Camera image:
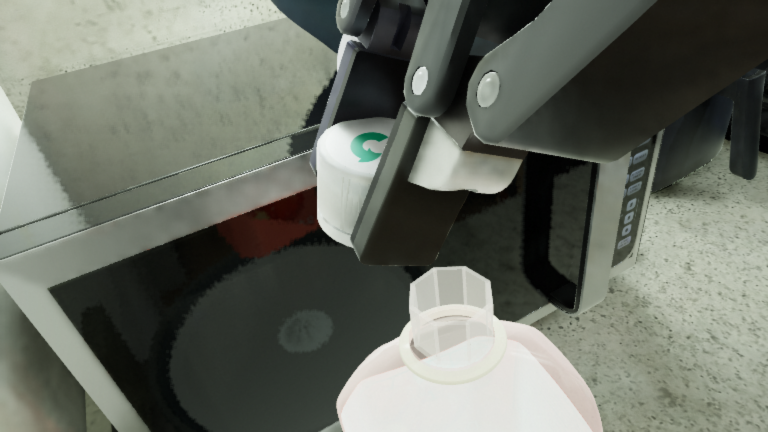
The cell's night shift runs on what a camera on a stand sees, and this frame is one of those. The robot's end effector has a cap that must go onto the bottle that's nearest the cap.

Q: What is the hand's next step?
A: Swing the cap's top 9.3° left and 4.3° away from the camera, pivoting on its bottom. Move the cap 17.8 mm right and 6.6 mm towards the camera. Then guide it straight on.
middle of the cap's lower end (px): (376, 215)
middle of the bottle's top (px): (450, 294)
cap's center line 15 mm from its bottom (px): (378, 169)
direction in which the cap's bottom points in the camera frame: [-0.04, 0.77, 0.64]
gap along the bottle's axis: 26.0 mm
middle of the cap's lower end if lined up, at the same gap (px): (445, 222)
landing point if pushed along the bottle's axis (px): (388, 285)
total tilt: 10.2°
